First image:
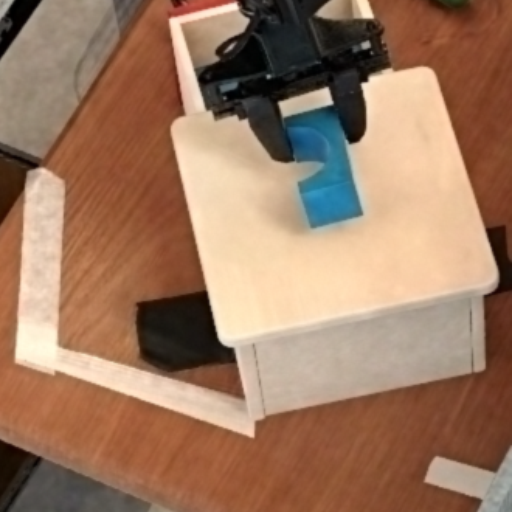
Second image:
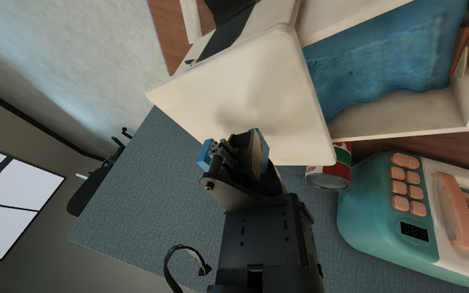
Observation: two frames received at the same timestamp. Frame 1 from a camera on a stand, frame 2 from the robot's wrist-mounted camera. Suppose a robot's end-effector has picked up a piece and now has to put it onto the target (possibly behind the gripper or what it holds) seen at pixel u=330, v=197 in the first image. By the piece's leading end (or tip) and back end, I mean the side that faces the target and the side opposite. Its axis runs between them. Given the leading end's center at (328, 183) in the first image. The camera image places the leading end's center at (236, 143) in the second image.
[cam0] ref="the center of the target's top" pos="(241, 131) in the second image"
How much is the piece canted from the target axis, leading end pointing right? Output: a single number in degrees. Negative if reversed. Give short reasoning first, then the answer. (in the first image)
Leading end at (328, 183)
20 mm back along its center line: (321, 158)
If it were straight, that would be at (326, 162)
The difference has a component of 5.0 px left
At about 1.88 px/mm, that's 5.0 / 1.88 = 2.7 mm
Its back end leans asin(2.7 / 20) = 8° that way, so its leading end points right
Answer: 8
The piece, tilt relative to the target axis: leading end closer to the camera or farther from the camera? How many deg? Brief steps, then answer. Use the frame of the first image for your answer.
If it were straight, the piece would be seen about 35° from end-on
It's seen about 44° from end-on
Its back end leans 44 - 35 = 9° farther from the camera, so its leading end points closer to the camera
Answer: 9 degrees closer
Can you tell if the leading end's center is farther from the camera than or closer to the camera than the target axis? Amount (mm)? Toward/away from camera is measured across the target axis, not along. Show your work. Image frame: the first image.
The first image: leading end at (328, 183), target at (330, 197)
The second image: leading end at (236, 143), target at (241, 131)
Let g be the gap along the axis, d the offset away from the first image's camera, and s the offset to the right in the first image
s ≈ 0.0 mm
In the first image it looks 7.7 mm out along the axis: 0.57 g + 0.82 d = 7.7
In the second image it looks 13.2 mm out along the axis: 0.85 g - 0.31 d + 0.43 s = 13.2
Solving: g = 15.1 mm, d = -1.1 mm
Answer: 1.1 mm closer
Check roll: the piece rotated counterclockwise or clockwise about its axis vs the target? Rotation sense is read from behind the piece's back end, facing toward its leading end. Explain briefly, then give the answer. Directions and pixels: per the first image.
Across its leading end, its midline runs from (302, 190) to (354, 176)
Matched to the target, that would run from (302, 191) to (354, 176)
So it's rolled about 2° clockwise
Answer: clockwise
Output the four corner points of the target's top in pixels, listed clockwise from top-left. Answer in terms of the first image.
(168, 118), (434, 61), (501, 282), (220, 341)
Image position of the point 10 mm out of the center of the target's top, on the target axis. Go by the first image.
(329, 187)
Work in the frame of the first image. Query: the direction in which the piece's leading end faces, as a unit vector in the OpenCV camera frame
[0.28, 0.65, 0.70]
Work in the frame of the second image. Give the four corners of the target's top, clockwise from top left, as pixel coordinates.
(141, 94), (287, 25), (337, 167), (226, 165)
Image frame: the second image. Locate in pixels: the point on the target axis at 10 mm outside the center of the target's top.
(238, 139)
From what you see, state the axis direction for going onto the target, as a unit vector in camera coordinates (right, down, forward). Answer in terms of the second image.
[0.30, -0.84, 0.45]
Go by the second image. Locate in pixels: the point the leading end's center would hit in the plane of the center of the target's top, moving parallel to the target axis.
(240, 131)
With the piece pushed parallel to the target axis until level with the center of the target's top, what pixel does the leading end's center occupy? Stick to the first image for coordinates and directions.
(330, 199)
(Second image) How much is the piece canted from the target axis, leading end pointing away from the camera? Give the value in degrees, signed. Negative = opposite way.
11
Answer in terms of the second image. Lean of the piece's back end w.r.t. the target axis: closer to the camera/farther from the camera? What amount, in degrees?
11 degrees closer
